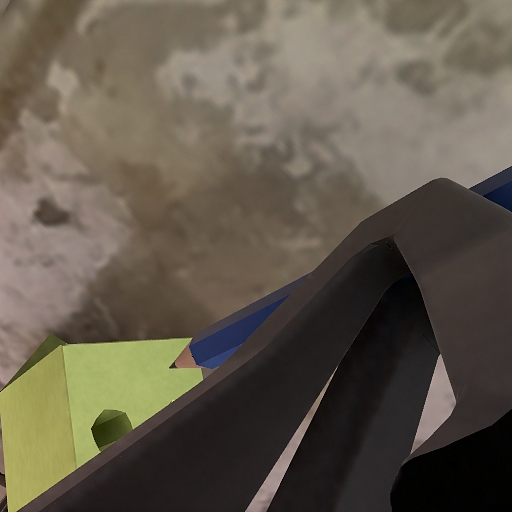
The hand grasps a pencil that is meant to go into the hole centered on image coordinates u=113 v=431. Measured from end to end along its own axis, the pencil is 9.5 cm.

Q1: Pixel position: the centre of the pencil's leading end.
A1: (169, 367)

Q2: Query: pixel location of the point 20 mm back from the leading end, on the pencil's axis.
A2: (235, 335)

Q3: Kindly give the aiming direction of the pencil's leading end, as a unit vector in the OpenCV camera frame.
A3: [-0.68, 0.41, 0.60]

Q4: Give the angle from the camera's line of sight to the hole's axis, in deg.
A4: 27.0°

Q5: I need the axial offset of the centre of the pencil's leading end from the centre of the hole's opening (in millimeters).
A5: 32.6 mm

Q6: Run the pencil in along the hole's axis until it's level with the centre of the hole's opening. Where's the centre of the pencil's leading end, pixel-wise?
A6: (100, 404)

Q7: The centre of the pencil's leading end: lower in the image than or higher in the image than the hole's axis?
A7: higher

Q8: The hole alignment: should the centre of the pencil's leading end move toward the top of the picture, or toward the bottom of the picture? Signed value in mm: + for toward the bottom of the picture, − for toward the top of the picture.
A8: +7.1

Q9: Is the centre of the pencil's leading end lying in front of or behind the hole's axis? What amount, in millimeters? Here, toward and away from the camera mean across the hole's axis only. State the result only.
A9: in front, 0.4 mm

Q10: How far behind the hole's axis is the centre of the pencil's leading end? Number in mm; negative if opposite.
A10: -0.4

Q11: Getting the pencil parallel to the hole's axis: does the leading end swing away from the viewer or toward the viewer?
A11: away

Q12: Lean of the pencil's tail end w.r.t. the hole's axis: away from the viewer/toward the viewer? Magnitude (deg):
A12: away, 5.6°

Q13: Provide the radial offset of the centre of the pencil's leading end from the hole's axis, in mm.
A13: 7.1 mm
